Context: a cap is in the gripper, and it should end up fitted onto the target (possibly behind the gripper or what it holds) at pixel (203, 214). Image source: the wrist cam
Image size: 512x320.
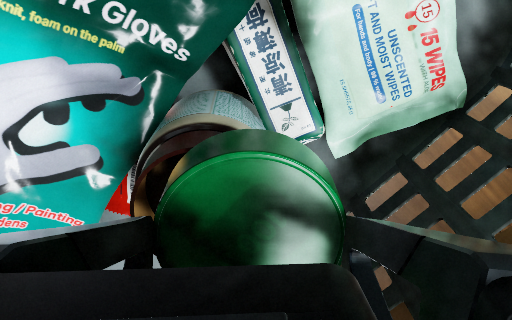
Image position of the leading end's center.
[250, 210]
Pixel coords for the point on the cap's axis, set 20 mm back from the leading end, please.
[250, 241]
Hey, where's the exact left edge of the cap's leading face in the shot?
[163, 205]
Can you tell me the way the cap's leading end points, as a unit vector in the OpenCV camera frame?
[-0.01, -0.40, 0.92]
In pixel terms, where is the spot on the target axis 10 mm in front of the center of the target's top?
[201, 228]
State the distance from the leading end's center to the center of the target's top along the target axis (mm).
5 mm
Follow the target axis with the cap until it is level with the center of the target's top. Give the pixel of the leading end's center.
[250, 203]
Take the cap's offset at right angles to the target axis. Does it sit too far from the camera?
No.
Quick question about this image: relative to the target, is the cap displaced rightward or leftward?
It's displaced rightward.
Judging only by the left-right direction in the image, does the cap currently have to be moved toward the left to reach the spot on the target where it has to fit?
Yes
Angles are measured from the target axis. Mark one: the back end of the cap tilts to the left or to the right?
left
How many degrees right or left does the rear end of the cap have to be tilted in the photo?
1.7° right.
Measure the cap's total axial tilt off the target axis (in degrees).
1.8°
